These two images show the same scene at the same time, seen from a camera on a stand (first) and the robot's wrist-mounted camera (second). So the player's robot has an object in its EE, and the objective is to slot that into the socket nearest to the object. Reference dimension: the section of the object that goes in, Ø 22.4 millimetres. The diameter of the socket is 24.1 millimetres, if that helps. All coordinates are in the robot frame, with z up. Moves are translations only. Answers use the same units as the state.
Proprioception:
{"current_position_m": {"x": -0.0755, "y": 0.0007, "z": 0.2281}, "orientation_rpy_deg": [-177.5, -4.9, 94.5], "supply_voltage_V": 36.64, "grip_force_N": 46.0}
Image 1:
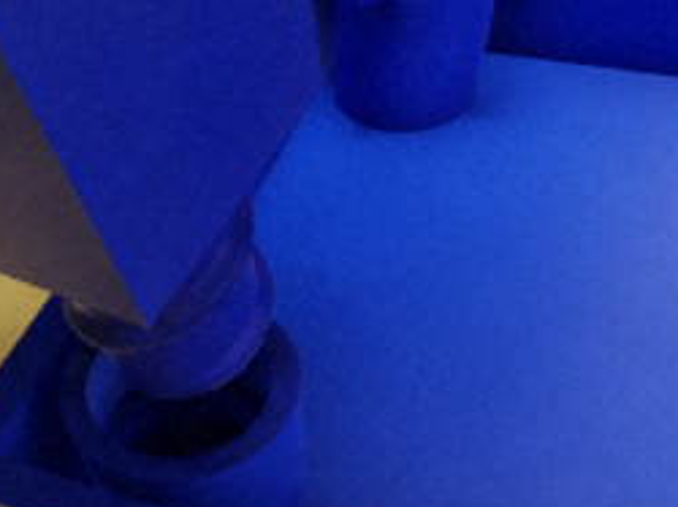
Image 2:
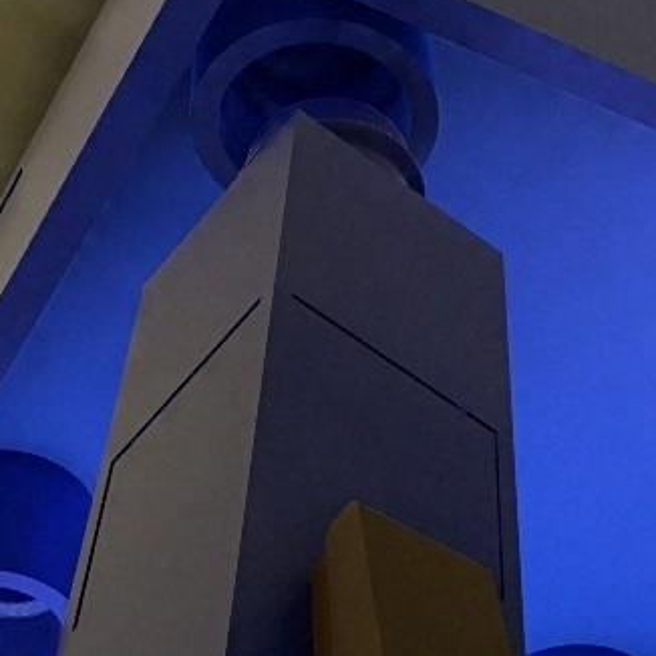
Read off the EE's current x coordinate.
-0.0755
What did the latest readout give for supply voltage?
36.64 V
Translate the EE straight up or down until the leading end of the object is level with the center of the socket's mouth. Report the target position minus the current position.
{"x": 0.0000, "y": 0.0000, "z": -0.0061}
